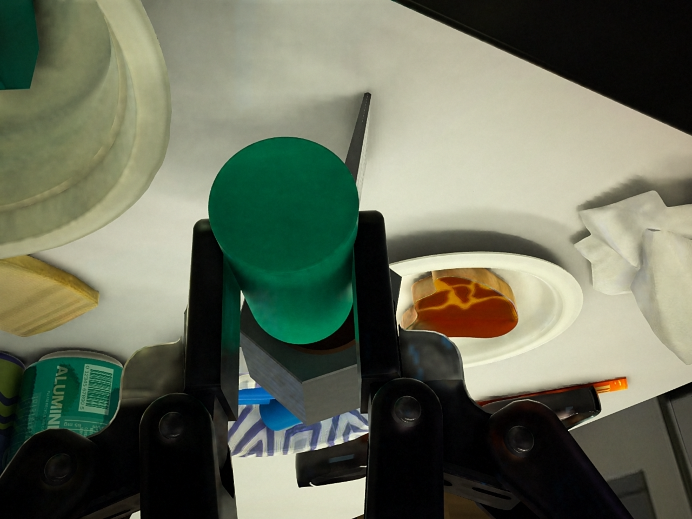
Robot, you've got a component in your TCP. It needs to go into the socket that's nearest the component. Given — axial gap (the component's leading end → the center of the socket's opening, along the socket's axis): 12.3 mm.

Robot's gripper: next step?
Tilt the component's rear end 11° to the far side, pivoting on its leading end. Move the component 5.3 mm right and 3.5 mm to the far side. Then push it straight in.
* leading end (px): [301, 293]
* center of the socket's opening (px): [320, 301]
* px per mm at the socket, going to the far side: 3.1
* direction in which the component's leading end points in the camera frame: [-0.01, 0.33, 0.94]
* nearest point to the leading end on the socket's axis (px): [320, 280]
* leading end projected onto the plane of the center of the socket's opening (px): [303, 312]
